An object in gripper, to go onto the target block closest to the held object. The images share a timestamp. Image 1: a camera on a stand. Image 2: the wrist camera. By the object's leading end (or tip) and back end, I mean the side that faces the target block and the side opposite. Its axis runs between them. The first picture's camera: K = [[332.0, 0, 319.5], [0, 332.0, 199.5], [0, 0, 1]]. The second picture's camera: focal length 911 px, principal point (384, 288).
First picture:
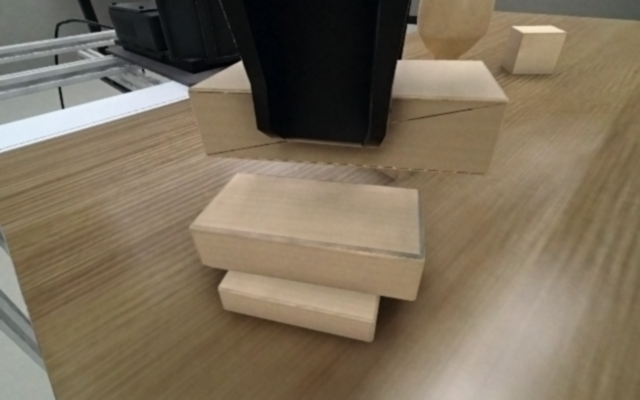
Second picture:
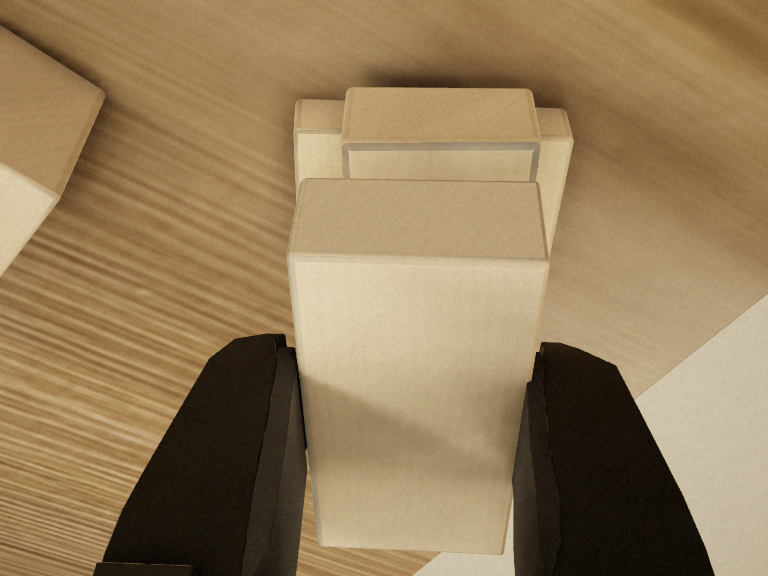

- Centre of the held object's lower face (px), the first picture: (345, 137)
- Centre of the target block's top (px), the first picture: (311, 206)
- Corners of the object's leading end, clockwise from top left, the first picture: (204, 157), (253, 111), (469, 120), (488, 178)
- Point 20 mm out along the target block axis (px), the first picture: (306, 140)
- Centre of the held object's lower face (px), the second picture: (415, 346)
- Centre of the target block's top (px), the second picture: (435, 295)
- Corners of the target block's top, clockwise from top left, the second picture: (338, 141), (544, 141), (509, 412), (353, 411)
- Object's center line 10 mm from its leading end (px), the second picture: (414, 400)
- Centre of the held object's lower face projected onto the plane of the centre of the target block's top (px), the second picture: (414, 255)
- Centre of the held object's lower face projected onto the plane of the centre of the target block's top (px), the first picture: (344, 201)

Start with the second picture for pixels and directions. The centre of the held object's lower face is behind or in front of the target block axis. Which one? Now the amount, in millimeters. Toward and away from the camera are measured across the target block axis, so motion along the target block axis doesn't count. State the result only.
8.9 mm in front

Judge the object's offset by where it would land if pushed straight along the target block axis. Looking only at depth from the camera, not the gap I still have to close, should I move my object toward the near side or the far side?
Toward the far side.

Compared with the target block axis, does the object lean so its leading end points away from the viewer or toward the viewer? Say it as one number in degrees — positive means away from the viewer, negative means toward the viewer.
-1

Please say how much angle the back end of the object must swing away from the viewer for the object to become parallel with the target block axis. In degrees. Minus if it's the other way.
-1

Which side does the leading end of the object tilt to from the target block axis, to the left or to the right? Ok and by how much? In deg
1° right

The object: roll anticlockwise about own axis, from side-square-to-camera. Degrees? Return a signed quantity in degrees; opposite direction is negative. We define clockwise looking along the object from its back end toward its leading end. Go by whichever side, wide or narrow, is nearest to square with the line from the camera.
0

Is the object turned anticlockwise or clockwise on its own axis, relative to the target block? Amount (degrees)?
0°
